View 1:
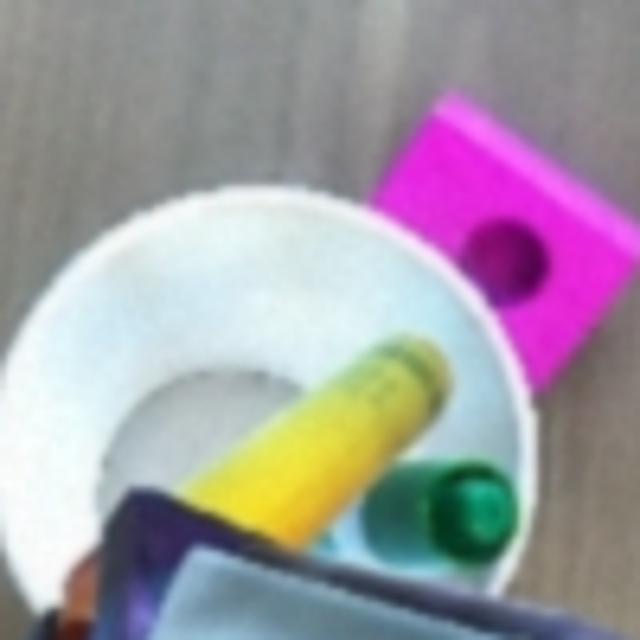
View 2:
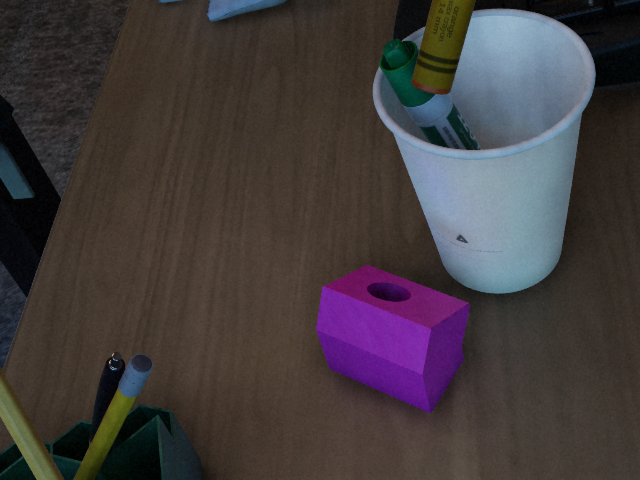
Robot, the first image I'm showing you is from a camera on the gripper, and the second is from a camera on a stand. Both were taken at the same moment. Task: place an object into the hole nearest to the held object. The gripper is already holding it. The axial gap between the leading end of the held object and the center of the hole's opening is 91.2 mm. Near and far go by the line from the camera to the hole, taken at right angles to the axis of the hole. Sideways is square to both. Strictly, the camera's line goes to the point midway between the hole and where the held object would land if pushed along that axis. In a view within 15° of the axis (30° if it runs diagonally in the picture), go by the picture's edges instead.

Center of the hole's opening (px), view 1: (503, 263)
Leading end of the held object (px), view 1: (405, 382)
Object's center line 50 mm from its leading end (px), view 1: (298, 473)
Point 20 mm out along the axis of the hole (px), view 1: (487, 289)
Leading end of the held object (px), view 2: (430, 88)
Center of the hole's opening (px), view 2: (389, 291)
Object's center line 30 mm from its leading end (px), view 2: (450, 13)
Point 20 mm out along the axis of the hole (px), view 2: (396, 249)
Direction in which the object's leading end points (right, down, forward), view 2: [-0.21, 0.88, 0.42]
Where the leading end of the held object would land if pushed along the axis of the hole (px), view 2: (393, 296)
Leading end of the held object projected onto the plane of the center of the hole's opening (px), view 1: (495, 242)
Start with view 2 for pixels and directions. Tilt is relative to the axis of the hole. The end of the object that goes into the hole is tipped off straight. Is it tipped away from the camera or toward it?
away
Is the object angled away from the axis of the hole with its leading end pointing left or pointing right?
Left
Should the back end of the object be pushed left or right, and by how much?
Left, 5°
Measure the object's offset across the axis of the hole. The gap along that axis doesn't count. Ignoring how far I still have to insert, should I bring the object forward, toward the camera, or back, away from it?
I should bring it back.
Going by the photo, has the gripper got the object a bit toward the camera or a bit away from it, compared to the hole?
A bit toward the camera, 4.2 mm.
